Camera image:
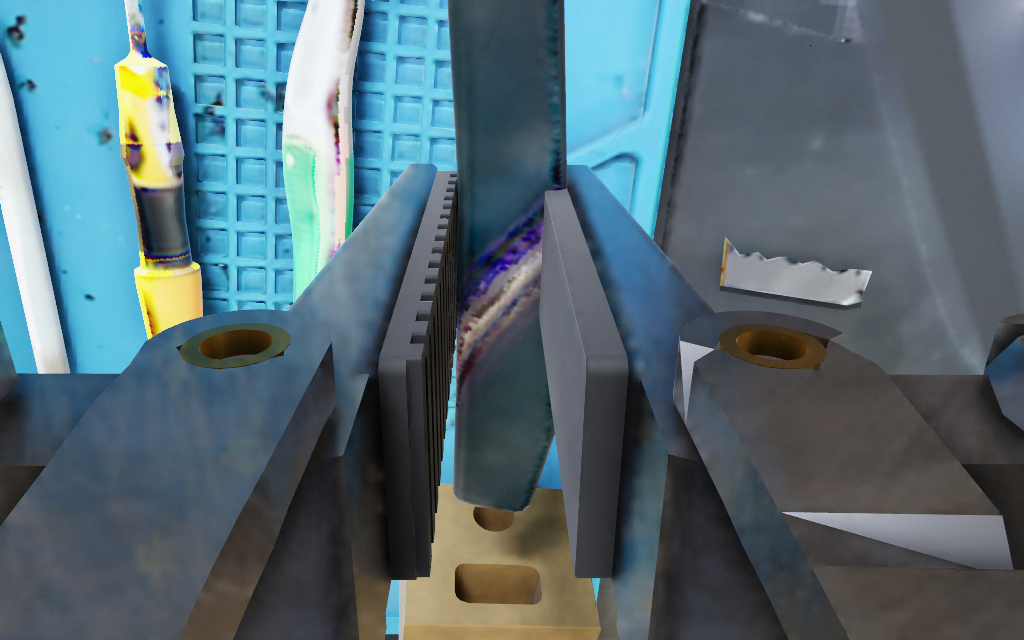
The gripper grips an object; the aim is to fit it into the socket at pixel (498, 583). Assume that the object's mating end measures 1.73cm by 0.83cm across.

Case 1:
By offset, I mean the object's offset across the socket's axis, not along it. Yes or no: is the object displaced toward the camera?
Yes
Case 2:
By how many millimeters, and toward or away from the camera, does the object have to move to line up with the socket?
6.0 mm away from the camera.
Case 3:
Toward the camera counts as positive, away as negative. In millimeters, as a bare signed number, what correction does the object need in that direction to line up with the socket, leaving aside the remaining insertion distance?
-6.0
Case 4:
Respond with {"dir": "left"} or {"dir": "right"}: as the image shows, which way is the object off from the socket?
{"dir": "left"}
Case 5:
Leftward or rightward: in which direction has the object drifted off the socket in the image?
Leftward
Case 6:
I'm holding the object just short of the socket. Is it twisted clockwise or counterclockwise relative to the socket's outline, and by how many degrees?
Clockwise, 5 degrees.
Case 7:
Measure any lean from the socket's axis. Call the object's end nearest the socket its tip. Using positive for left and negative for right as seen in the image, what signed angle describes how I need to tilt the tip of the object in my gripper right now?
8°
